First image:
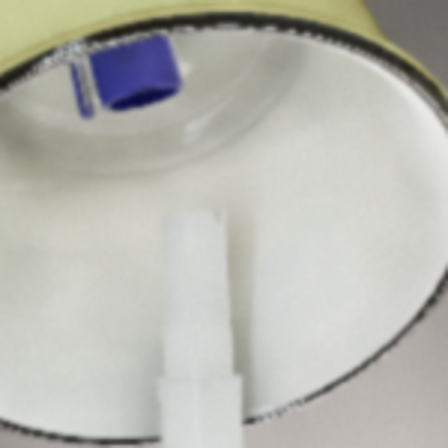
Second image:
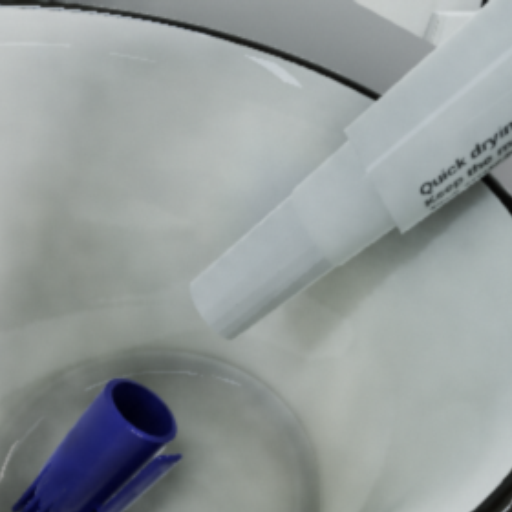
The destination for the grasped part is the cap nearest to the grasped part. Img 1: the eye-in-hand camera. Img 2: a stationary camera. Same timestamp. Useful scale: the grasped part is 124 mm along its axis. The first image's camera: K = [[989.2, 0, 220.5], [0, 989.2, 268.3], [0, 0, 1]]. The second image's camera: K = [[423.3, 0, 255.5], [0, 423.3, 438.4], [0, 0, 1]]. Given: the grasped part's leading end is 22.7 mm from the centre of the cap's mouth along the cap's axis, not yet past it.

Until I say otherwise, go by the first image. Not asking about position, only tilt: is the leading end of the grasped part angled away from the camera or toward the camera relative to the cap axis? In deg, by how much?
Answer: Toward, 0.4°
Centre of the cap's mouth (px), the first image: (143, 99)
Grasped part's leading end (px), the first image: (192, 213)
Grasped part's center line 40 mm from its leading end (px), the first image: (201, 431)
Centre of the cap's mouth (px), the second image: (143, 408)
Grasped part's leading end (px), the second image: (215, 309)
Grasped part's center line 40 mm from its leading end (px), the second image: (446, 126)
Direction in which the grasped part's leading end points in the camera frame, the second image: [-0.77, 0.43, 0.48]
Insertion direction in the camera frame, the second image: [-0.68, 0.61, 0.40]
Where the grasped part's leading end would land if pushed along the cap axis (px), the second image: (139, 396)
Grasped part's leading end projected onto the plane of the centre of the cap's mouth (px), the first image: (160, 95)
